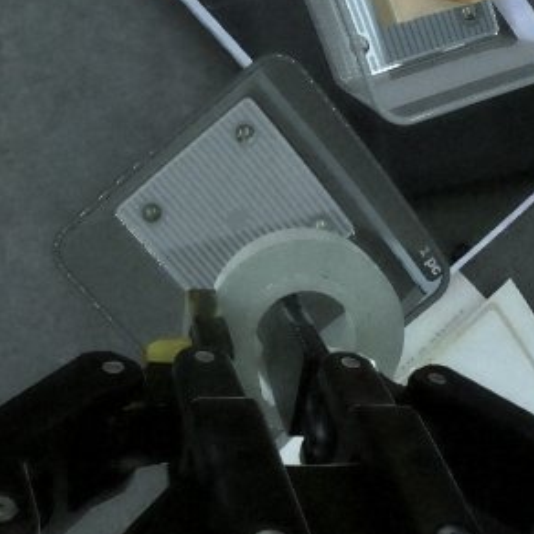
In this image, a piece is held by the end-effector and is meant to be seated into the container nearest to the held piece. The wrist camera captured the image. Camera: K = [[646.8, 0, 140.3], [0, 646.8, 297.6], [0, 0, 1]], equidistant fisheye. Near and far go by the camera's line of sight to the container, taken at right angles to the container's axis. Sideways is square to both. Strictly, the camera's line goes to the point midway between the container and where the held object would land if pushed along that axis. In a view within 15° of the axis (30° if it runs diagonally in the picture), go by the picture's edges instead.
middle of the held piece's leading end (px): (300, 319)
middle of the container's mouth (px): (260, 265)
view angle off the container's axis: 17 degrees
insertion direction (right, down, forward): [0.05, -0.31, 0.95]
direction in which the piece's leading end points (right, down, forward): [0.15, -0.27, 0.95]
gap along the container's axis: 21 mm
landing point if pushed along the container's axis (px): (287, 296)
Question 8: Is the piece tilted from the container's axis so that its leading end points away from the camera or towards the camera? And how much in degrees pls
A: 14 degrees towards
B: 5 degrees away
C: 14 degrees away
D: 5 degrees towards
B
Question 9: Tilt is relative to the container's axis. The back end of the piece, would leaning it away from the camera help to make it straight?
Yes
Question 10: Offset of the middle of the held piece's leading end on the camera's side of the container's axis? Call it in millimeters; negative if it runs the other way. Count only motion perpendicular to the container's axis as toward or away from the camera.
-14
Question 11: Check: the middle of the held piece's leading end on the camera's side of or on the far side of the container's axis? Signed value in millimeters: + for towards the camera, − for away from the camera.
-14
